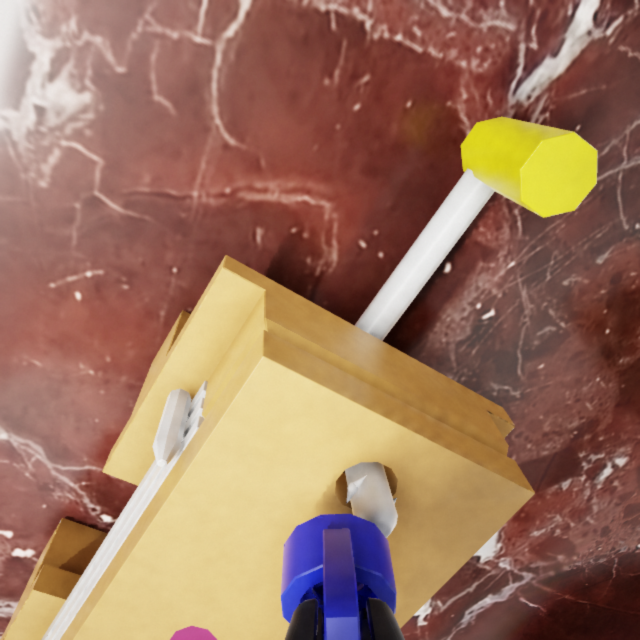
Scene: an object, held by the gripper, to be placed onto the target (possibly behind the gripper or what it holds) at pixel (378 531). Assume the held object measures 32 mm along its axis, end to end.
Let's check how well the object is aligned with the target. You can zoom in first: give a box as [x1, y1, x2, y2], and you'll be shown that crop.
[270, 440, 470, 640]
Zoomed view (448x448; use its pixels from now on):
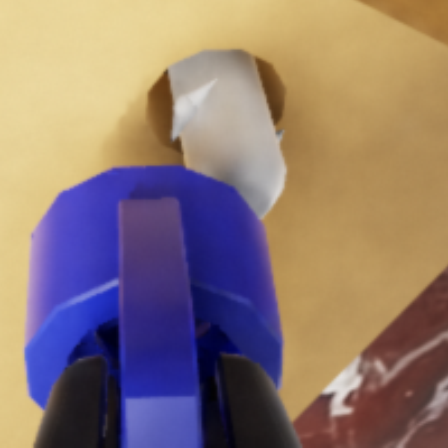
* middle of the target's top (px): (244,205)
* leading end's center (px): (148,247)
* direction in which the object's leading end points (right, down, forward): [-0.01, -0.43, 0.90]
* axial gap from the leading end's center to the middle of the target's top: 2 mm
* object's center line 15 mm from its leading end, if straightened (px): (169,402)
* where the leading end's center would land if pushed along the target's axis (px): (145,229)
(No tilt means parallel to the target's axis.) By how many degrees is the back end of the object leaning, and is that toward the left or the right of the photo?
4°, toward the left.
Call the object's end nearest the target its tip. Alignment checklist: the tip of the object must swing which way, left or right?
left
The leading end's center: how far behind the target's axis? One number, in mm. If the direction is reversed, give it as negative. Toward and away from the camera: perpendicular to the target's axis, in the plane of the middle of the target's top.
1
